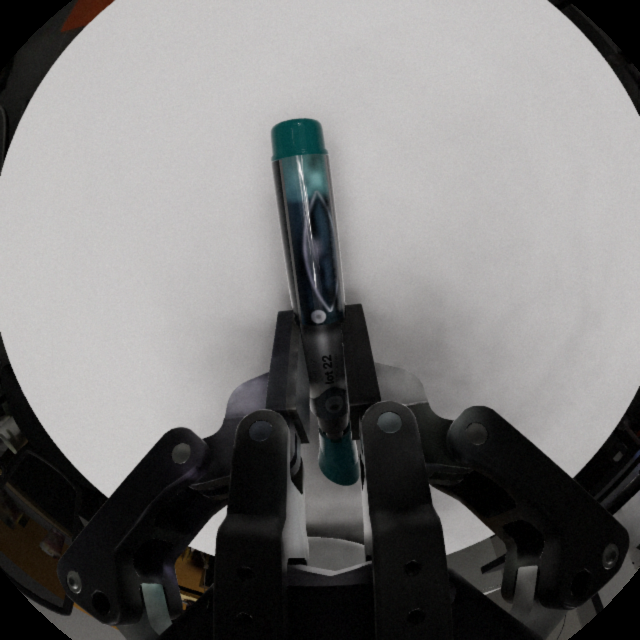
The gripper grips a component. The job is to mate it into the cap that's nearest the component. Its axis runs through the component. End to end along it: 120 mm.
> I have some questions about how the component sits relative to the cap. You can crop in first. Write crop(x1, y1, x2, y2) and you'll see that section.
crop(280, 380, 390, 490)
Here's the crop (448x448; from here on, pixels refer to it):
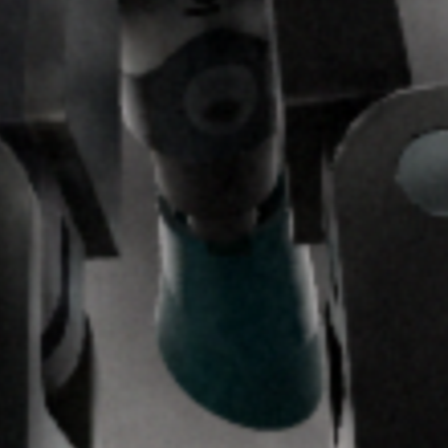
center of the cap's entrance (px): [226, 192]
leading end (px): [234, 248]
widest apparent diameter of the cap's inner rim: 118 px
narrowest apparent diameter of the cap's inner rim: 81 px
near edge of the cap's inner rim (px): [233, 234]
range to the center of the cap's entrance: 13.5 cm
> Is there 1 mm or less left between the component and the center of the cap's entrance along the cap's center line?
yes
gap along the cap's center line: 1 mm
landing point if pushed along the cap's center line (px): [235, 252]
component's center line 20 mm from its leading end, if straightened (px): [213, 116]
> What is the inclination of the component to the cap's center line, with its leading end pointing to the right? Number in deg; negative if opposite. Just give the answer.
-1.2
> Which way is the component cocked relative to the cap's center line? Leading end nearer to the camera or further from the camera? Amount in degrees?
further, 4.4°
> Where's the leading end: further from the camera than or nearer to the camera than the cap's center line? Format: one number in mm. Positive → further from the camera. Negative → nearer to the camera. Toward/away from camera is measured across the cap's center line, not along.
-10
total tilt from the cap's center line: 4.6°
